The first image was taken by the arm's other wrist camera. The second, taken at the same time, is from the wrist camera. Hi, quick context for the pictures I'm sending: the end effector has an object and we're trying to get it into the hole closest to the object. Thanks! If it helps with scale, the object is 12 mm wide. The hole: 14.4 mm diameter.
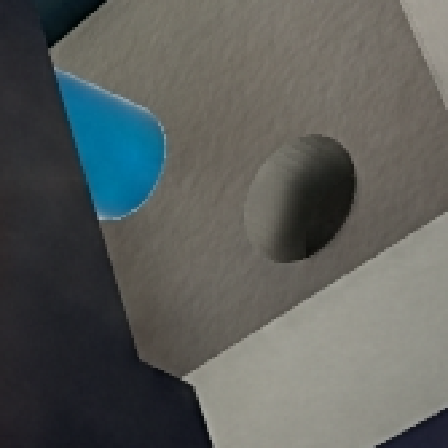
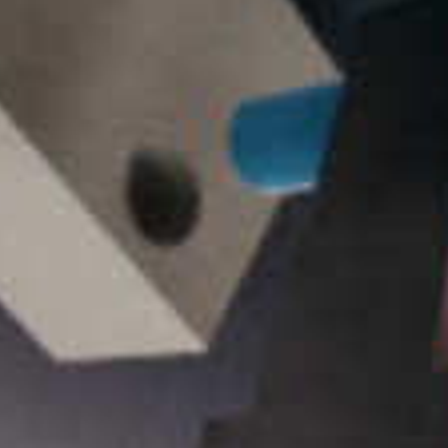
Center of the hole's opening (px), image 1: (298, 198)
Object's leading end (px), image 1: (122, 163)
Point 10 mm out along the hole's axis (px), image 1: (235, 164)
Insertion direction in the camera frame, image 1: [0.78, 0.38, 0.50]
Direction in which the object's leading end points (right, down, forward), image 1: [0.79, 0.31, 0.53]
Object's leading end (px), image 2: (260, 145)
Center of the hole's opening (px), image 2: (163, 194)
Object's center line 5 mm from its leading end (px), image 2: (292, 139)
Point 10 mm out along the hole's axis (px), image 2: (220, 183)
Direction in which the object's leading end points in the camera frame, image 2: [-0.78, 0.14, 0.61]
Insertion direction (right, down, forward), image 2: [-0.82, 0.17, 0.55]
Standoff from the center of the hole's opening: 21.2 mm
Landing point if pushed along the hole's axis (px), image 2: (135, 170)
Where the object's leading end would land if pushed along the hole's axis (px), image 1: (260, 234)

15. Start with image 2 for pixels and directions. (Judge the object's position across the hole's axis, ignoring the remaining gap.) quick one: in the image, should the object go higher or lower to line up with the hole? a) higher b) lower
b

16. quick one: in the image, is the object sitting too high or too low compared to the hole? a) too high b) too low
a

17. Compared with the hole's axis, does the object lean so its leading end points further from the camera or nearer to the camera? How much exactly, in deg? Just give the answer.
Further, 4°

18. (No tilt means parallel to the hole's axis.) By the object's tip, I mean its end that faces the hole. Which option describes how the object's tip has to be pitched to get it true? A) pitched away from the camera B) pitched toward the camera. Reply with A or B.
B

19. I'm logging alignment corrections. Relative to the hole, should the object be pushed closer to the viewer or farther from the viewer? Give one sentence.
It should be pushed farther from the viewer.

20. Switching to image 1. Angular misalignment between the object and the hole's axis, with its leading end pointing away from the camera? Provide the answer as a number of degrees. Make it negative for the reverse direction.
3

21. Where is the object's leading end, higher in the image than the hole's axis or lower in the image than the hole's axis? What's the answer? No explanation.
Lower
